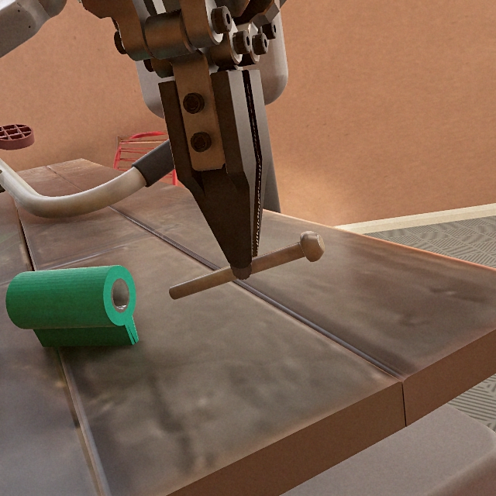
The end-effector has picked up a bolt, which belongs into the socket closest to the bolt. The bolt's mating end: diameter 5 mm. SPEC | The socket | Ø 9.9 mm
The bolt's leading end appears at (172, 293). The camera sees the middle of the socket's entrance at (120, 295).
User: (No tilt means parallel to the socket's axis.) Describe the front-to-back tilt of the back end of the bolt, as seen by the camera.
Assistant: Leaning toward the camera

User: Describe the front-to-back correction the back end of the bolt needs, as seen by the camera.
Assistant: Leaning away from the camera

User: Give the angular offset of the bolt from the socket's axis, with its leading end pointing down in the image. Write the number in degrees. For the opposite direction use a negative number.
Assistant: 13

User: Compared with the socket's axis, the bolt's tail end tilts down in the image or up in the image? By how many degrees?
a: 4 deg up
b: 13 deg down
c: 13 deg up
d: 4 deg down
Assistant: c
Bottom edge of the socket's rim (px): (121, 309)
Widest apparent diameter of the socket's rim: 28 px
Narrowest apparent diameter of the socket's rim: 15 px
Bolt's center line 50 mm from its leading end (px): (308, 247)
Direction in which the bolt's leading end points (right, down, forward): [-0.87, 0.31, 0.38]
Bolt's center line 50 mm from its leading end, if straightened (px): (319, 285)
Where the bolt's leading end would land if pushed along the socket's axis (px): (120, 295)
